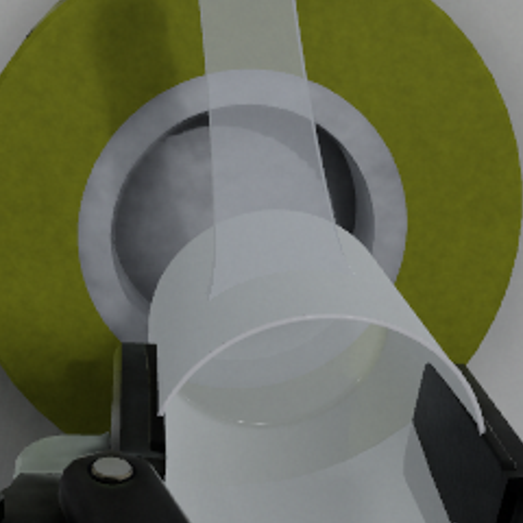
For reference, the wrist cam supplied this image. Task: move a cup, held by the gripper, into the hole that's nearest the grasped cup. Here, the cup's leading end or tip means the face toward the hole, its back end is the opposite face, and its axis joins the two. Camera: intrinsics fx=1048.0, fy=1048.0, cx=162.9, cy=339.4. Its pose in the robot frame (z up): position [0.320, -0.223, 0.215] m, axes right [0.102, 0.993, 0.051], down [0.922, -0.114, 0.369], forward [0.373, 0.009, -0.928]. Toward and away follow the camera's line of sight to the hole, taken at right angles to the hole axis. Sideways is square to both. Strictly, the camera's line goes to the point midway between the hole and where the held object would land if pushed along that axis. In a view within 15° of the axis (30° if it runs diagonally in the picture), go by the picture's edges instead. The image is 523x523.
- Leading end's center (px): (268, 322)
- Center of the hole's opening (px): (243, 238)
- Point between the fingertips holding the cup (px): (281, 397)
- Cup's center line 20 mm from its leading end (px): (285, 374)
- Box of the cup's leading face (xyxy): [148, 207, 388, 426]
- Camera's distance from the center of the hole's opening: 19.5 cm
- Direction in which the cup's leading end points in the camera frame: [-0.04, -0.43, 0.90]
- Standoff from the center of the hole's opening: 12.0 mm
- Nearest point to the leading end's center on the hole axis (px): (251, 257)
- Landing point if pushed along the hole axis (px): (259, 299)

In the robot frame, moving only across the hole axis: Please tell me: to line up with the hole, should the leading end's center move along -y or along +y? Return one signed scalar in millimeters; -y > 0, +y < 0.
2.2

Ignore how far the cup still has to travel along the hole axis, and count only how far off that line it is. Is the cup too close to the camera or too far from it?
Too far

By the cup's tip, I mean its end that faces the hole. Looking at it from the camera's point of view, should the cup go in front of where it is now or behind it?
front

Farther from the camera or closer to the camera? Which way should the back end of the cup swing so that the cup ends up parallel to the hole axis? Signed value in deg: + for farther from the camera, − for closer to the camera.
-4

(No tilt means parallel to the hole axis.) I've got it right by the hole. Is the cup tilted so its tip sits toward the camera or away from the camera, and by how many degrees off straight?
Tip toward the camera, 4°

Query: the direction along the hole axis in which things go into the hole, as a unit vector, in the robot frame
[0.00, 0.00, -1.00]

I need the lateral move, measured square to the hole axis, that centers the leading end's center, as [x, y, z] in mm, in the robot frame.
[-12.5, -2.2, 0.0]

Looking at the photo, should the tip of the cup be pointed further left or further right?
It should be pointed further left.

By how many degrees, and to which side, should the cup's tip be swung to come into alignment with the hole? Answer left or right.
2 degrees, left
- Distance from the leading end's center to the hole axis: 12.6 mm
